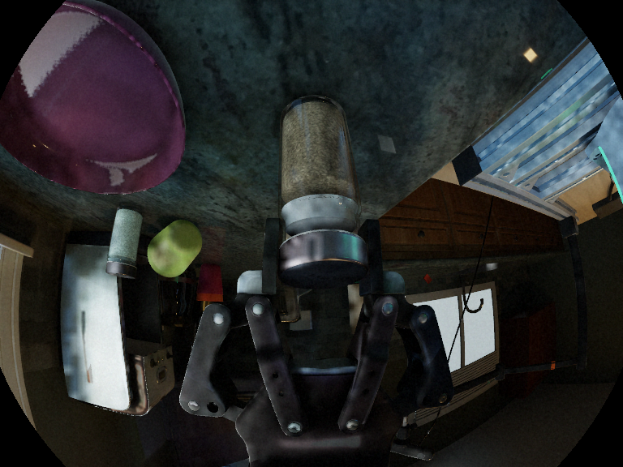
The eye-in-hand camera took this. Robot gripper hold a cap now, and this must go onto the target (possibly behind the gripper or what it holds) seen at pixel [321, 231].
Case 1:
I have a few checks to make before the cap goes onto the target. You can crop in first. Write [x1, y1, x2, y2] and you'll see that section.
[260, 190, 390, 320]
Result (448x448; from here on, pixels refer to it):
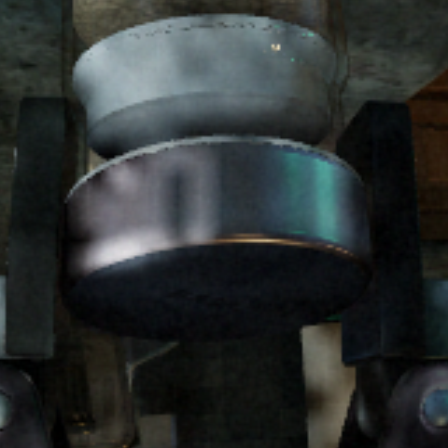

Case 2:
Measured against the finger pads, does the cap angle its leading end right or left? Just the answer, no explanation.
left

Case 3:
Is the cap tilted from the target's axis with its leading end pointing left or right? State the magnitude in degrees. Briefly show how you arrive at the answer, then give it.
Leading end at (214, 209)
10 mm back along its center line: (219, 272)
If it were straight, that would be at (218, 275)
The difference has a component of 1.1 px right
At about 6.92 px/mm, that's 1.1 / 6.92 = 0.2 mm
Its rear end leans asin(0.2 / 10) = 1° that way, so its leading end points left
Answer: left, 1 deg

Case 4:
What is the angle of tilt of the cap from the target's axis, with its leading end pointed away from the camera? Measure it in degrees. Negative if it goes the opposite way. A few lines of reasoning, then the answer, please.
If it were straight, the cap would be seen about 76° from end-on
It's seen about 65° from end-on
Its rear end leans 76 - 65 = 11° toward the camera, so its leading end points away from the camera
Answer: +11

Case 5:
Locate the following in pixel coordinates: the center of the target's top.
(210, 144)

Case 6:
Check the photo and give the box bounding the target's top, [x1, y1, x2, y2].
[73, 94, 343, 181]

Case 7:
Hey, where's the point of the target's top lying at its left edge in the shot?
(75, 152)

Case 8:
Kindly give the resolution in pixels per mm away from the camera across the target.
2.1

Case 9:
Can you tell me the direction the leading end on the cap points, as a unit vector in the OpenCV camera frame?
[-0.05, -0.87, 0.50]

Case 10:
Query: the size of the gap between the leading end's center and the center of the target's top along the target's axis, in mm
9.3 mm

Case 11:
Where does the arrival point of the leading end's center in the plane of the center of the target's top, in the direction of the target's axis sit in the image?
(211, 150)
